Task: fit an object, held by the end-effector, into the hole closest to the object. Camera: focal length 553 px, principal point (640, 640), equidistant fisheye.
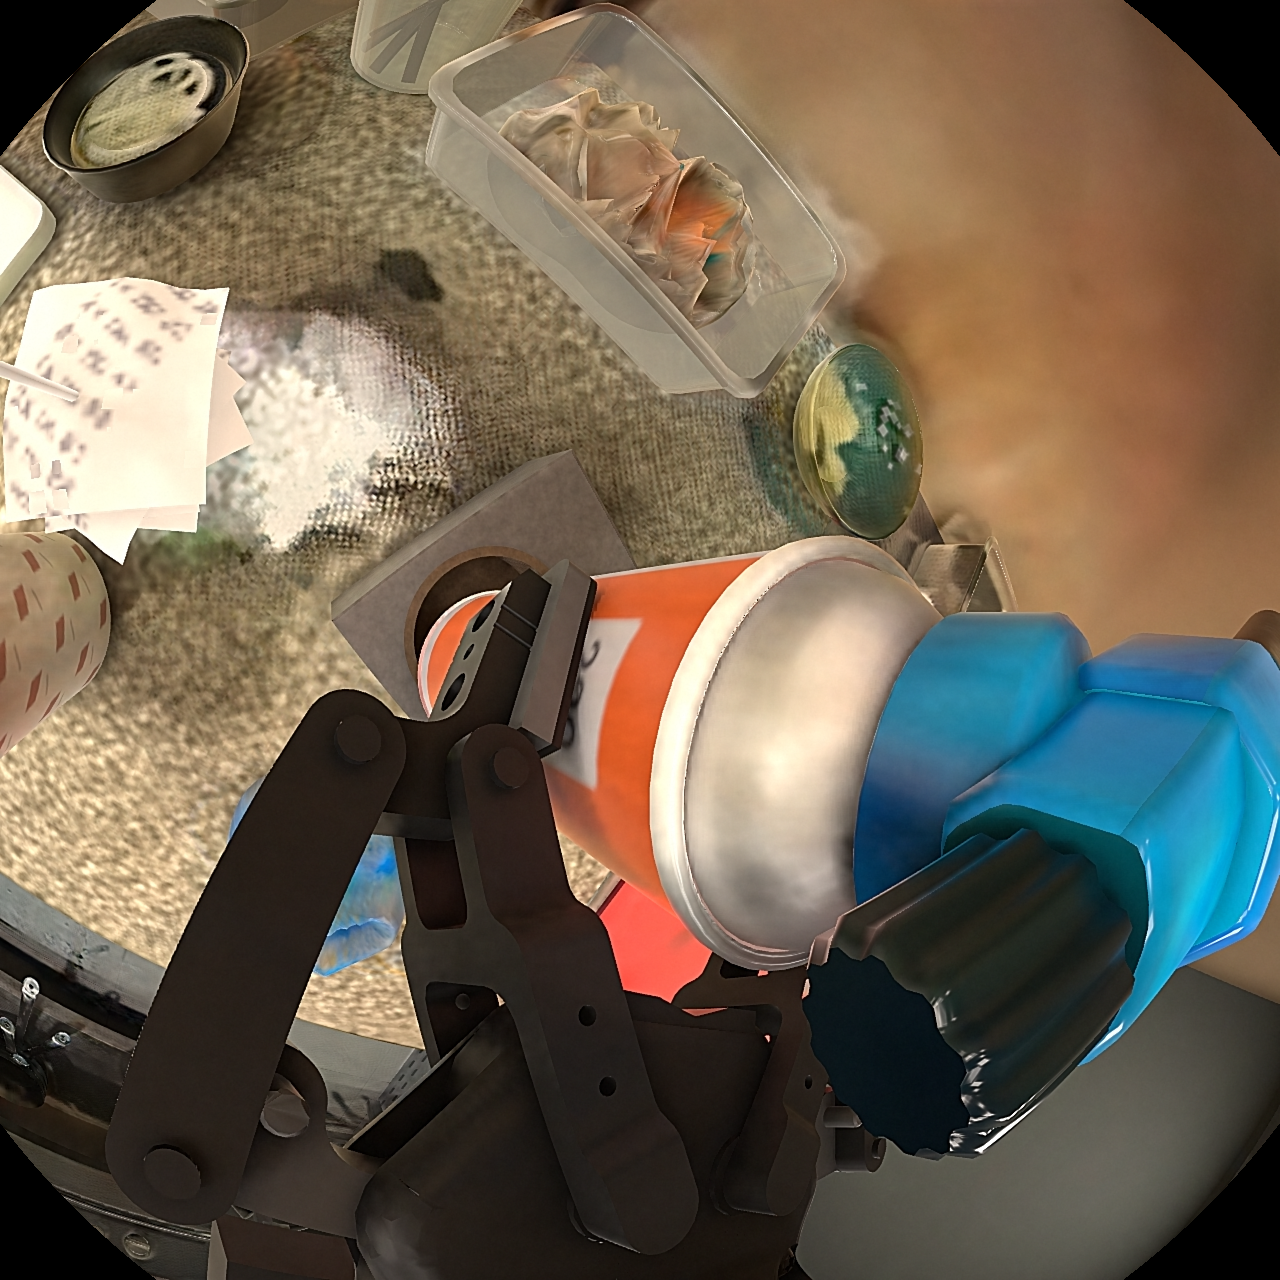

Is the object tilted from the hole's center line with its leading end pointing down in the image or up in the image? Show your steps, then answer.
Leading end at (499, 674)
50 mm back along its center line: (548, 688)
If it were straight, that would be at (548, 715)
The difference has a component of 25.1 px up in the image
At about 3.05 px/mm, that's 25.1 / 3.05 = 8.2 mm
Its tail end leans asin(8.2 / 50) = 9° that way, so its leading end points down in the image
Final answer: Down
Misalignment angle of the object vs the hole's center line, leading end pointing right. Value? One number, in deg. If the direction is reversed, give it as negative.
-1
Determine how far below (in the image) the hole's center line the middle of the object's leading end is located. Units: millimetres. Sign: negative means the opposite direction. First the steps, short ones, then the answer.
Leading end at (499, 674), hole at (492, 636)
Gap along the axis ≈ 16.2 mm
Pushed straight in, it lands at (488, 665)
Its miss has a component of 28.0 px down in the image
Scale that way ≈ 2.34 px/mm
Offset = 28.0 / 2.34 = 12.0 mm
Final answer: 12.0
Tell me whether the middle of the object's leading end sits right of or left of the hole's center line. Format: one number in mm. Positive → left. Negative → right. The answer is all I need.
2.8
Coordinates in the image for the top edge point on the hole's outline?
(488, 556)
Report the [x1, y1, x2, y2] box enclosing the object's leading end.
[417, 590, 574, 756]
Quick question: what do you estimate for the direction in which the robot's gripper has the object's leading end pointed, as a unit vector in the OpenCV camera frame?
[-0.53, -0.03, 0.85]
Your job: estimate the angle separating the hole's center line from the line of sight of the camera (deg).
20
